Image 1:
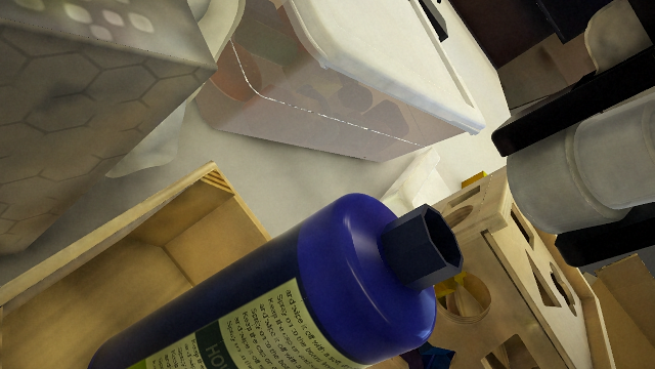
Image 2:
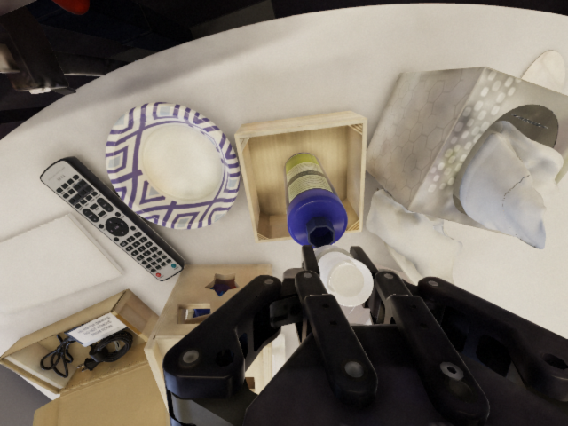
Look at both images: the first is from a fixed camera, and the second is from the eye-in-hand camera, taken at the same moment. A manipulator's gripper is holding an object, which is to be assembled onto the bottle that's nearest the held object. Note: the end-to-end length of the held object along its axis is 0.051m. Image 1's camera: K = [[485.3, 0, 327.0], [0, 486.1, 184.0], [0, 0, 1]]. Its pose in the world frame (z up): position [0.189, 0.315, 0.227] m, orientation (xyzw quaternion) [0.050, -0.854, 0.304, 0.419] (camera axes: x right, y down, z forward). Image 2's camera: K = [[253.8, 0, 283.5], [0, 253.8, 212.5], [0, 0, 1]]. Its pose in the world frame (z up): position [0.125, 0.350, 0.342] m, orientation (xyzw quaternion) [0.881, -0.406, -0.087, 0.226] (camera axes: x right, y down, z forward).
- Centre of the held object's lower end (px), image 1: (544, 182)
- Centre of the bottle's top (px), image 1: (442, 237)
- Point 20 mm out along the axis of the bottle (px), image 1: (506, 205)
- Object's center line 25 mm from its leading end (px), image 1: (639, 152)
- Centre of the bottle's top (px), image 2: (321, 237)
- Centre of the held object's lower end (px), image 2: (329, 265)
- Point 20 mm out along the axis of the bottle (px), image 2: (326, 253)
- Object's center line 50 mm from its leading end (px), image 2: (350, 283)
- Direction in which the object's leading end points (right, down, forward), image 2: [-0.01, 0.05, 1.00]
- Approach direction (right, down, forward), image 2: [-0.03, -0.47, 0.88]
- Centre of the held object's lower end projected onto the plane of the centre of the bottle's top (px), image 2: (321, 239)
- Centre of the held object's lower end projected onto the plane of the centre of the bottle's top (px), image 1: (443, 233)
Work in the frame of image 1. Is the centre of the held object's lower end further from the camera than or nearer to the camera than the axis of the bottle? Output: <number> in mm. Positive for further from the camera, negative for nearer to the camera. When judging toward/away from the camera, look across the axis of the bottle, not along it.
2
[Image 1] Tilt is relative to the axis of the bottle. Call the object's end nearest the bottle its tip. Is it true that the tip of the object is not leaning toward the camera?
Yes
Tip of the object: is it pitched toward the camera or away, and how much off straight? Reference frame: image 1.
Away, 30°
